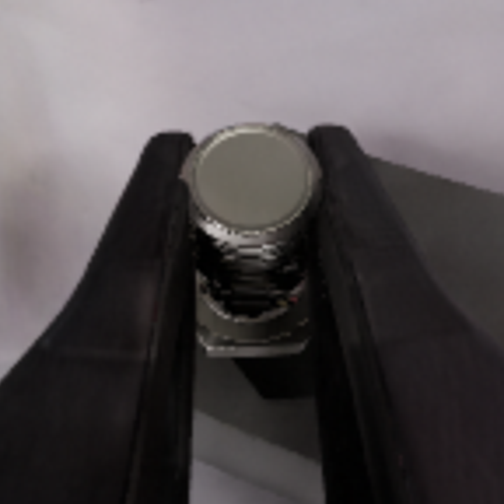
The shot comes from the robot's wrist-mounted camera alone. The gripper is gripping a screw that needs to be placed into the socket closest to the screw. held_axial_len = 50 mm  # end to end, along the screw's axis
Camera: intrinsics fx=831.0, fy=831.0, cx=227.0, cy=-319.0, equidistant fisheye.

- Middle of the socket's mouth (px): (307, 325)
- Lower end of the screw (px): (251, 288)
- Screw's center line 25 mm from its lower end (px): (251, 244)
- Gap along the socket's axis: 10.2 mm
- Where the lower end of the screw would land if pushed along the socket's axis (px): (252, 313)
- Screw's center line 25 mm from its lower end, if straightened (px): (248, 213)
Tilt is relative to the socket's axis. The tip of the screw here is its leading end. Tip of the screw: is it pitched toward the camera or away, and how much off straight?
Away, 11°
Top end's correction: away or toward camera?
away
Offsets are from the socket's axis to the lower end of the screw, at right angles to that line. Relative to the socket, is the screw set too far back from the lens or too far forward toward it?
Too far back from the lens, 2.4 mm.
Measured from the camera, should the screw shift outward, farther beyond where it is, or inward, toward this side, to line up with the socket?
Inward
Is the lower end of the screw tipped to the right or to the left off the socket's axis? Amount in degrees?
1 degree left
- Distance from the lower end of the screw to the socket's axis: 9.3 mm
